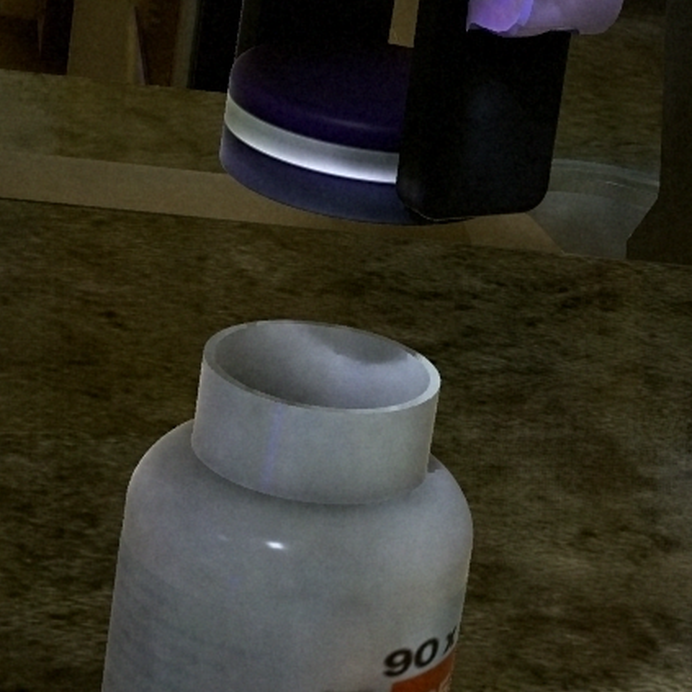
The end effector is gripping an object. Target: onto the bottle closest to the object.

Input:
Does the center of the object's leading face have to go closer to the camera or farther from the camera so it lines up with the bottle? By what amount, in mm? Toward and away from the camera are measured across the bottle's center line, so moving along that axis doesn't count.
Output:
Closer, 1.2 mm
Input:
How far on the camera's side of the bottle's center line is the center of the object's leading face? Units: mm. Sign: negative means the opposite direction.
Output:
-1.2
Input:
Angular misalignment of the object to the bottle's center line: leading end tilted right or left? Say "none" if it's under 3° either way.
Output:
none
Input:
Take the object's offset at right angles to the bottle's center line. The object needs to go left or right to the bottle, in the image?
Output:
Left
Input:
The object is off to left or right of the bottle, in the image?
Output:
Right
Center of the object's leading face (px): (362, 176)
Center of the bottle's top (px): (322, 365)
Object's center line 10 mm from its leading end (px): (371, 108)
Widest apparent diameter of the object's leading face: 287 px
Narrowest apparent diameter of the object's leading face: 90 px
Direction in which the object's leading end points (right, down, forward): [-0.15, 0.92, 0.37]
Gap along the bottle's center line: 28.4 mm
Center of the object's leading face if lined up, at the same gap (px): (350, 177)
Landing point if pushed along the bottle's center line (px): (334, 363)
